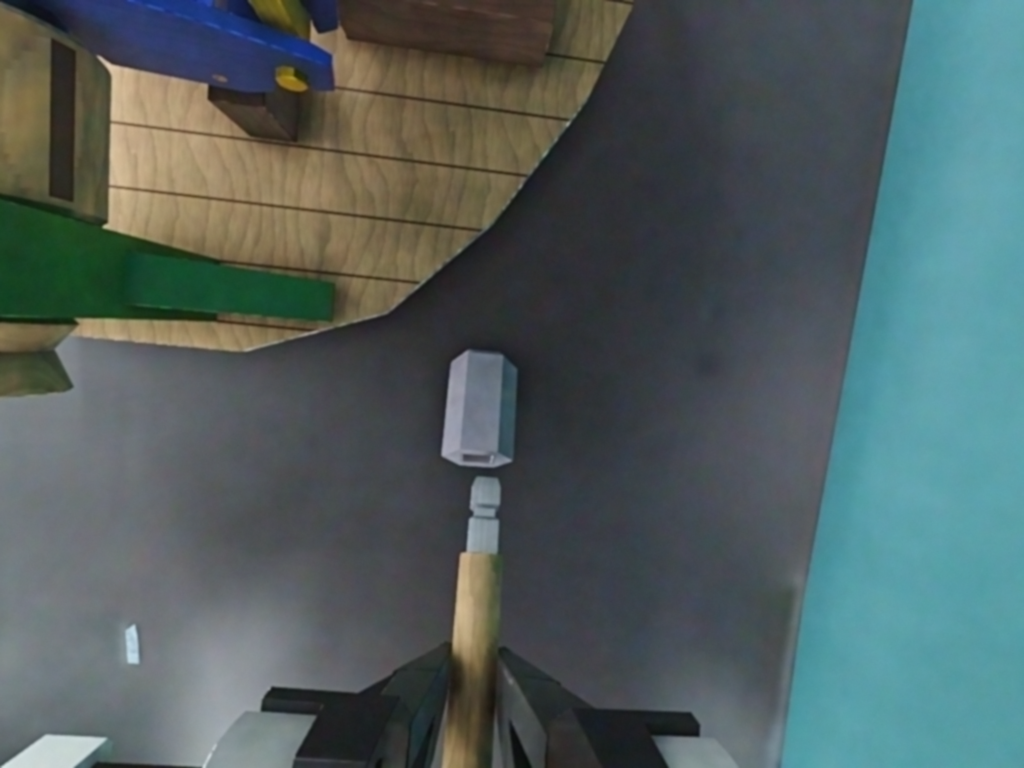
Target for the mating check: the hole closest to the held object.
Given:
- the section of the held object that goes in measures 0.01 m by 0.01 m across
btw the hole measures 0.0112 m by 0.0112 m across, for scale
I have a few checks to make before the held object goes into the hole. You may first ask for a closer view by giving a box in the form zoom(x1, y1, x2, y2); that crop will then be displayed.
zoom(400, 400, 600, 600)
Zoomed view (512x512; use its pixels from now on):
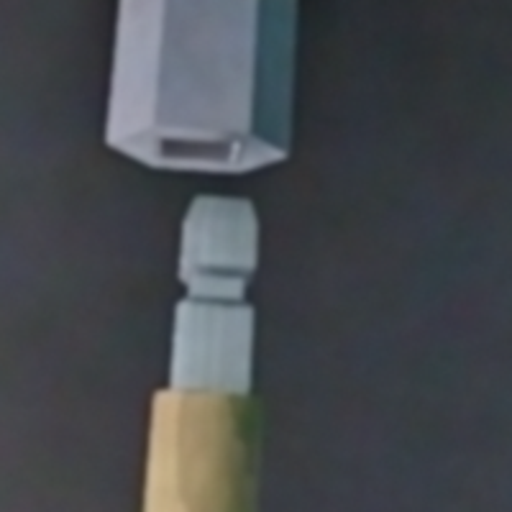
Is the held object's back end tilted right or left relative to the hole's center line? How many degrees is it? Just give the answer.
0 degrees
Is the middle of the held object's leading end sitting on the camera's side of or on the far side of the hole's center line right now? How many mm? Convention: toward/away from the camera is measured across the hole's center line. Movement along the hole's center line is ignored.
9.4 mm to the camera's side
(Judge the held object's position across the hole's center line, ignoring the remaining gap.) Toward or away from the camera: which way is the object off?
Toward the camera
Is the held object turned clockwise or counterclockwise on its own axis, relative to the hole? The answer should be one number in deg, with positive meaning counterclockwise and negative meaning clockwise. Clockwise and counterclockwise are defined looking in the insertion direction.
0
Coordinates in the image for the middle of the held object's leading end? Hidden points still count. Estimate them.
[221, 204]
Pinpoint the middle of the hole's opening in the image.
[198, 150]
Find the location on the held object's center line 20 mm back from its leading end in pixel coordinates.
[211, 350]
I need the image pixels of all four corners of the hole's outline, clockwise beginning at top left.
[161, 137], [238, 143], [233, 162], [161, 157]
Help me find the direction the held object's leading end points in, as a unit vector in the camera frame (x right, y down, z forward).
[0.04, -0.90, 0.44]
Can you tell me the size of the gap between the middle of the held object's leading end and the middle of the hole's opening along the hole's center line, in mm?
10.0
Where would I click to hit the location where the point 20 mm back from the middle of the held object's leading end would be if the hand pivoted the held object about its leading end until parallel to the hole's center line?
[212, 352]
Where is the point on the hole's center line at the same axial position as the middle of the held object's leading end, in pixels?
[193, 216]
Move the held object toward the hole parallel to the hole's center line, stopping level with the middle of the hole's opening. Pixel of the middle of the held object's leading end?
[226, 135]
